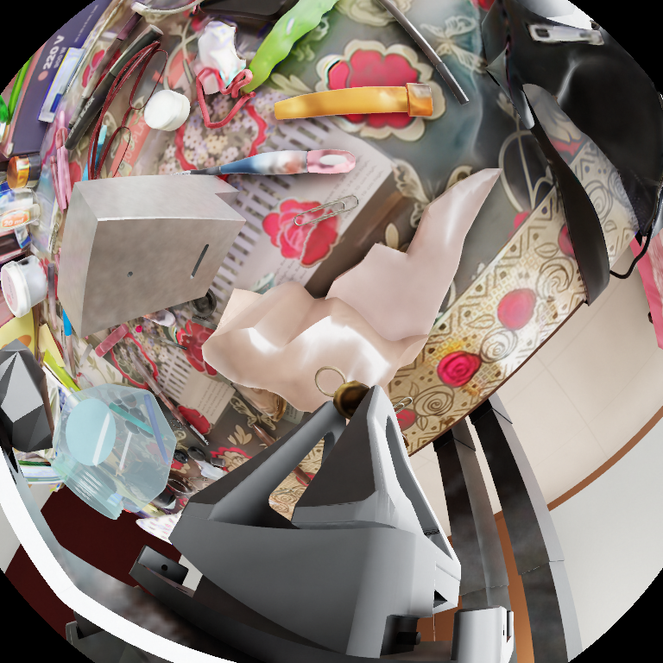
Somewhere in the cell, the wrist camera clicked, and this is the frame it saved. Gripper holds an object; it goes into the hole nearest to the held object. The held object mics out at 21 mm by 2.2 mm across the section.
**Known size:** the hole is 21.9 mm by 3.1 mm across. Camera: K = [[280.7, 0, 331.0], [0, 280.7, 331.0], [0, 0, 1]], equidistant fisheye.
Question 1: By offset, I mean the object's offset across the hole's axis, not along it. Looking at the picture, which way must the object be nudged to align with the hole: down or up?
Down
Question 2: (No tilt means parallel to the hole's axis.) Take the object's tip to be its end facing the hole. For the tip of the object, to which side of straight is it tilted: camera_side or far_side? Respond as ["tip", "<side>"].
["tip", "far_side"]
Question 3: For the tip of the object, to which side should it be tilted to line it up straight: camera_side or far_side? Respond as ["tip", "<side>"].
["tip", "camera_side"]
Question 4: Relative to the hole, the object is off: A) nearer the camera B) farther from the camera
B
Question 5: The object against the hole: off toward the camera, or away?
away
